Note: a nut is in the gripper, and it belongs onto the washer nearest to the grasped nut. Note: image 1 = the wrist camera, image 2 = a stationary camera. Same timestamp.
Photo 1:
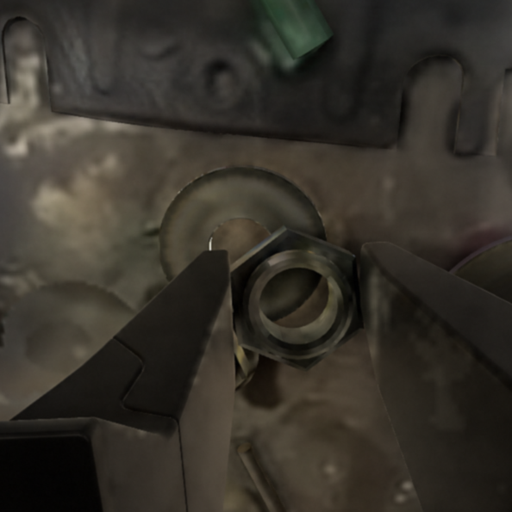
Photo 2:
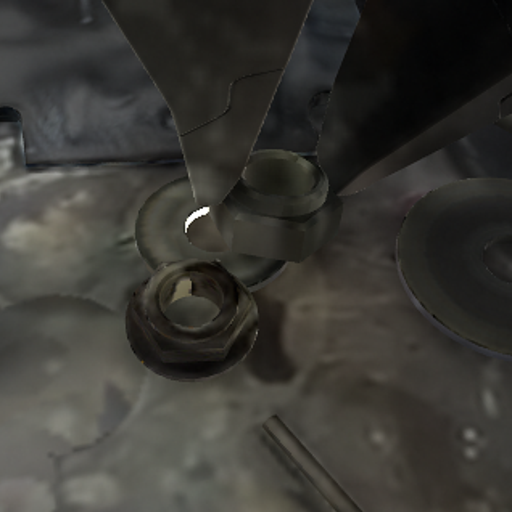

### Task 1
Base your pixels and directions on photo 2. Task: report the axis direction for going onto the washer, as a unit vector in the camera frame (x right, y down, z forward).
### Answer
[-0.09, 0.61, 0.79]

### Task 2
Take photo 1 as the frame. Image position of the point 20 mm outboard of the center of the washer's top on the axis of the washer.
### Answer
(230, 296)

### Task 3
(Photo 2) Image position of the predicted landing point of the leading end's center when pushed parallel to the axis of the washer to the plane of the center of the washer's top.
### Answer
(270, 243)

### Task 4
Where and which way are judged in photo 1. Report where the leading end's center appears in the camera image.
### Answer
(292, 292)

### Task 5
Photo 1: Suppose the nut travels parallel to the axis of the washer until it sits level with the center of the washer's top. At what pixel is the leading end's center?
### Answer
(293, 280)

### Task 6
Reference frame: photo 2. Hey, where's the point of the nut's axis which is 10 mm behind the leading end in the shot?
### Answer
(279, 175)

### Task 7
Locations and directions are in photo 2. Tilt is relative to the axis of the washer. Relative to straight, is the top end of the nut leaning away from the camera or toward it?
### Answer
It leans 12 degrees away from the camera.

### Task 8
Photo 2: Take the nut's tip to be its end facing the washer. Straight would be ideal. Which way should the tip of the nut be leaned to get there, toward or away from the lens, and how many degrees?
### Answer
Away from the lens, 12°

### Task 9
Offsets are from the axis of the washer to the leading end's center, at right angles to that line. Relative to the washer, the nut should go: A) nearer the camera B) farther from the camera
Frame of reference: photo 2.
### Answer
B

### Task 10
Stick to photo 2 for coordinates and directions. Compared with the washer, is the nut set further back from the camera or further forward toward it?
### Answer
Further forward

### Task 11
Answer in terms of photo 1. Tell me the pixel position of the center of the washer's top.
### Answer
(241, 250)

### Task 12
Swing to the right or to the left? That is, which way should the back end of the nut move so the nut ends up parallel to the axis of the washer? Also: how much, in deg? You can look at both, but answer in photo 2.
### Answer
2° left

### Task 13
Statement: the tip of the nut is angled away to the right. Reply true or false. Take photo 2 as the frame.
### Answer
false

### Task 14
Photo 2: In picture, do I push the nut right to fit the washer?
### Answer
No

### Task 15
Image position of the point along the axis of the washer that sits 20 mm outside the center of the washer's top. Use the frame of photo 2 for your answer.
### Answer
(218, 146)

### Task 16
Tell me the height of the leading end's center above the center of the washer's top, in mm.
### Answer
5.3

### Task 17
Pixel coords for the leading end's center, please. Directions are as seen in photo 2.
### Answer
(272, 223)

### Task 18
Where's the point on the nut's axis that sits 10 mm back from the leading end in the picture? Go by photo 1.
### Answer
(298, 306)

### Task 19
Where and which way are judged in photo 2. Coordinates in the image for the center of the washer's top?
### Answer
(215, 227)

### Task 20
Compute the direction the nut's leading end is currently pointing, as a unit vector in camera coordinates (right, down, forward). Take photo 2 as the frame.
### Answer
[-0.13, 0.76, 0.64]
